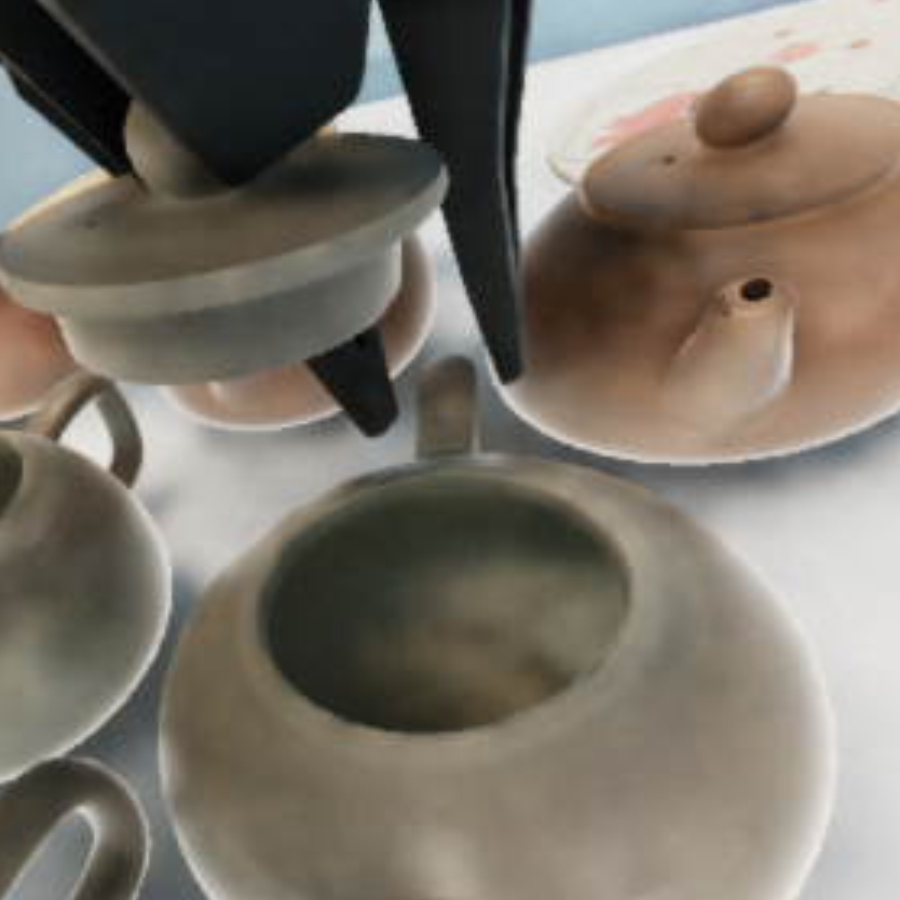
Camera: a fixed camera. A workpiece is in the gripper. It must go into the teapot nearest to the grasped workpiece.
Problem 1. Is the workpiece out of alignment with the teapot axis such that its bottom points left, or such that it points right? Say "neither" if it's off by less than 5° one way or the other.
Left
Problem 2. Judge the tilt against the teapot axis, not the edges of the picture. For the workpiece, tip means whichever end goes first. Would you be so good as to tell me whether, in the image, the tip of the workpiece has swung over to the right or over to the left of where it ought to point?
It has swung 7° over to the left.
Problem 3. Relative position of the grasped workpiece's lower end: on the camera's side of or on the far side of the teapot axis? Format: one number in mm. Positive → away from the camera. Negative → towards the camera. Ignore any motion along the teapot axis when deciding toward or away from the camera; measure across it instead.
20.1
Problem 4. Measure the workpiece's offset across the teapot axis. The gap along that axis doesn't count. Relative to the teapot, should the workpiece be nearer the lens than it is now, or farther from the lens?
Nearer
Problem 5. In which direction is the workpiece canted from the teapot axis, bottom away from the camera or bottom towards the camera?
Towards
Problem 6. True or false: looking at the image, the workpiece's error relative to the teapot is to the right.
False
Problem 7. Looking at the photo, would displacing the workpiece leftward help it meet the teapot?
No
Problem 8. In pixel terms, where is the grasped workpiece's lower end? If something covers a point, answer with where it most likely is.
(229, 306)
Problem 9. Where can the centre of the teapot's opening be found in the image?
(425, 582)
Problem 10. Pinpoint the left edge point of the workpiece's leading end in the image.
(71, 337)
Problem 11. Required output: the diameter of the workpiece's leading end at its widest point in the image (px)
336 px
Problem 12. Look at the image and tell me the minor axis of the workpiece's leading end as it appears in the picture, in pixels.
126 px
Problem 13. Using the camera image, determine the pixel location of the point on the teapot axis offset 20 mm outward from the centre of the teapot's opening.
(406, 438)
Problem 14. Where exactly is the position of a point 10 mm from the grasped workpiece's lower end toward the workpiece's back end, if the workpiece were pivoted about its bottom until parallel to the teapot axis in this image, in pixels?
(199, 208)
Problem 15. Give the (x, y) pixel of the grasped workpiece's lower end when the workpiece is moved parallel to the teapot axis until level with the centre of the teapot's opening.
(291, 506)
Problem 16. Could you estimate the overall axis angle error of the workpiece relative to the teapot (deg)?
8°
